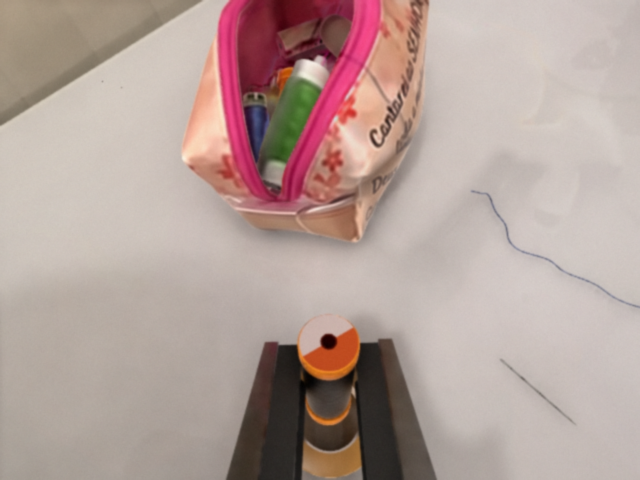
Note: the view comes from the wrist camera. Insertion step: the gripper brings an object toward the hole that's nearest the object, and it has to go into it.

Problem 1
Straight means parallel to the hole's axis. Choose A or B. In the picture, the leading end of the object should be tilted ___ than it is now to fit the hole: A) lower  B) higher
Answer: B
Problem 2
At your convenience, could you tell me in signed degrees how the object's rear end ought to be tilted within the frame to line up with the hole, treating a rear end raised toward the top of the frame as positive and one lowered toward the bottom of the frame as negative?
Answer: -12°
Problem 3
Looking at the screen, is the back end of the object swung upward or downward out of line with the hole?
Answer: upward
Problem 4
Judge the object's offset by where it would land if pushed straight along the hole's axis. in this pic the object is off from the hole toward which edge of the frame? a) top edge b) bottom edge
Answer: a
